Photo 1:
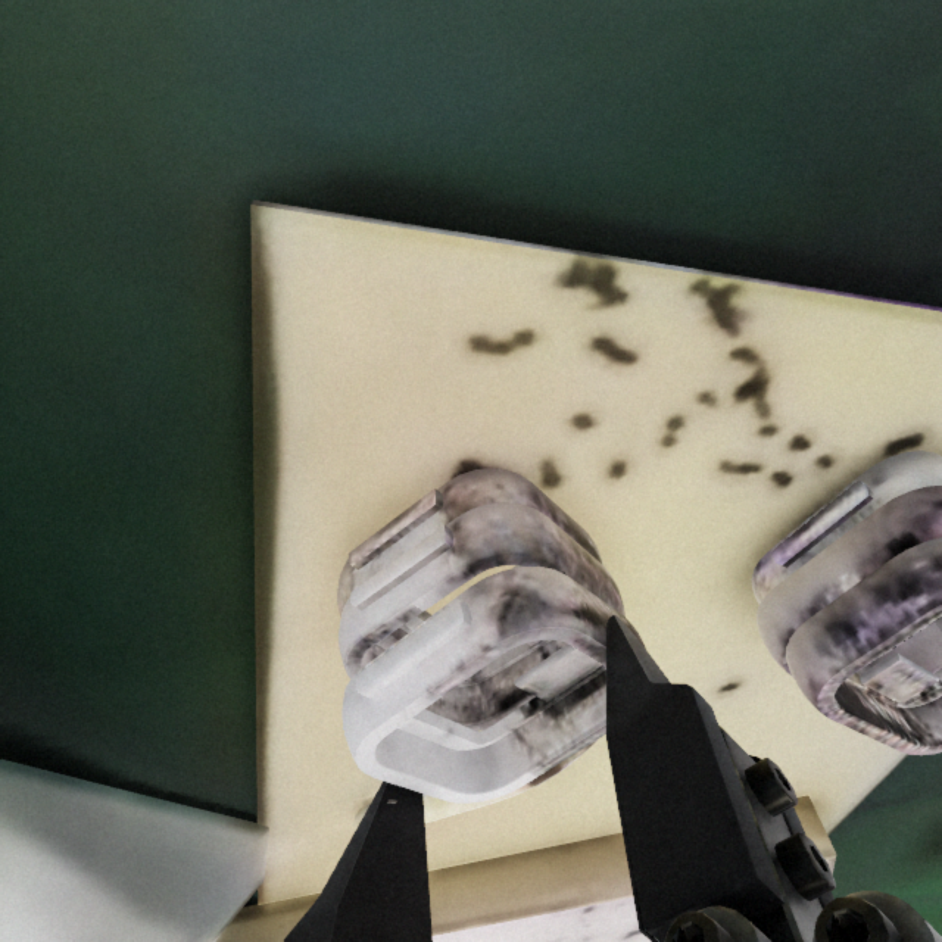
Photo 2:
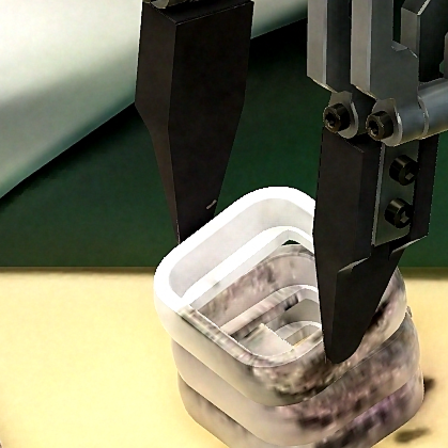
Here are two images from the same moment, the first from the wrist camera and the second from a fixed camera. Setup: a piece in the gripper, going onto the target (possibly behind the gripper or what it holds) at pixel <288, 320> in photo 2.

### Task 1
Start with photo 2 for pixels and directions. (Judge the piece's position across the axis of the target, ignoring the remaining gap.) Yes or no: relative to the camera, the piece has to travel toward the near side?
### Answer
No
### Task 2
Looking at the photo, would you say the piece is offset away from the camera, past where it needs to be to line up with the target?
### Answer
No
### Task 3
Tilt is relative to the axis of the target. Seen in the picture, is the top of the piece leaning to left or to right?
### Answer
left
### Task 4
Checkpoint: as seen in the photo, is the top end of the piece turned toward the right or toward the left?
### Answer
left
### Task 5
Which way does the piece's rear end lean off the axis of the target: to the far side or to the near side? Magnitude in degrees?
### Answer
7 degrees to the near side
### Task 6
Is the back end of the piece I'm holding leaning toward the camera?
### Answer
Yes.
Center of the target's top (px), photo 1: [485, 652]
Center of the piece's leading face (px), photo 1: [492, 669]
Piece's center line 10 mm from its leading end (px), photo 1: [505, 717]
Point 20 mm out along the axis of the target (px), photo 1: [498, 749]
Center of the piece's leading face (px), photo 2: [284, 310]
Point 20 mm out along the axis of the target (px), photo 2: [270, 250]
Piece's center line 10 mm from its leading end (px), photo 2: [272, 279]
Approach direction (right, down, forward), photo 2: [0.20, 0.77, 0.60]
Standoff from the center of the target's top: 0.004 m
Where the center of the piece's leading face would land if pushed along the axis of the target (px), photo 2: [287, 323]
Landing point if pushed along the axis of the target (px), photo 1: [489, 652]
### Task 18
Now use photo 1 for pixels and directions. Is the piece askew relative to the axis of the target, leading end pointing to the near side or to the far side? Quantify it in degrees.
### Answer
3 degrees to the near side
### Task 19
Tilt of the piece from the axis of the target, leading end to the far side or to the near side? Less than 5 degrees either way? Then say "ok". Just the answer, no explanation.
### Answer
ok
